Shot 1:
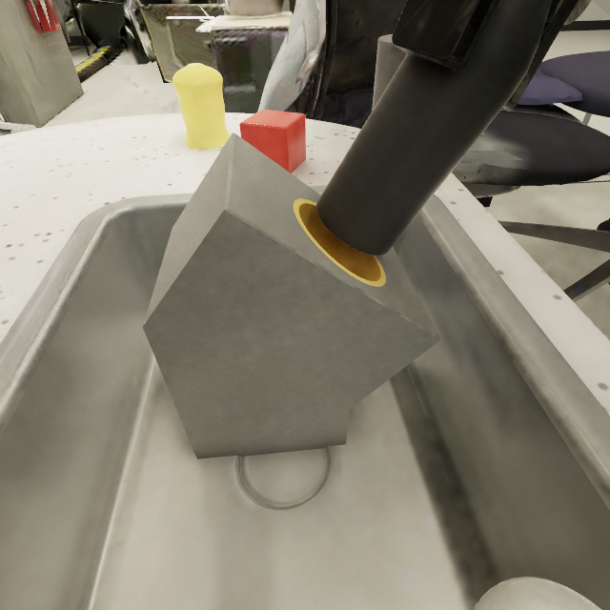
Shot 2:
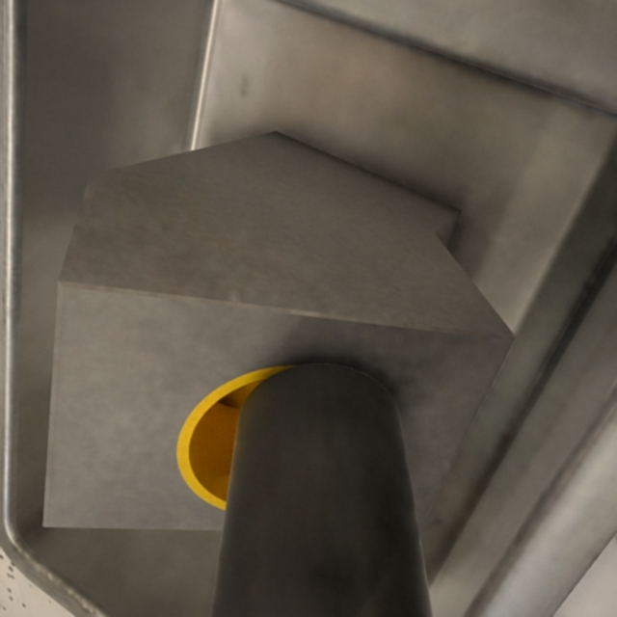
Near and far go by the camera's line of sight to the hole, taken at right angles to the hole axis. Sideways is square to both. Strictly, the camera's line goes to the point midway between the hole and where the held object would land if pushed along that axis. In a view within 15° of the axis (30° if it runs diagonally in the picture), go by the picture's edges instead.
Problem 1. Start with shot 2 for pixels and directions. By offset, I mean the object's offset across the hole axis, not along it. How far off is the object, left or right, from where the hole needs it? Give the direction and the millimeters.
8.5 mm right

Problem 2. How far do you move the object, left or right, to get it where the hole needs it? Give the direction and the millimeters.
8.5 mm left

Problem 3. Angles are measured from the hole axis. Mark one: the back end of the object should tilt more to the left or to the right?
right

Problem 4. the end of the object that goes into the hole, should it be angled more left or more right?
left

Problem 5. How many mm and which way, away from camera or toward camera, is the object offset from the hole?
7.0 mm toward the camera.
